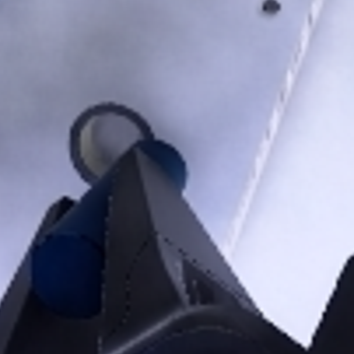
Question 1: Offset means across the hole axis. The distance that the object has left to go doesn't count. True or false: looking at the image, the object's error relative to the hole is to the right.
True

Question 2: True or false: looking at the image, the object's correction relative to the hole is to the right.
False

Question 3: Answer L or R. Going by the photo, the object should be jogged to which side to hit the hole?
L

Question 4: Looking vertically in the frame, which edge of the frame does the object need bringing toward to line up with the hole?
The top edge

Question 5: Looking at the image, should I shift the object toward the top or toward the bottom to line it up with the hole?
Shift it toward the top of the image.
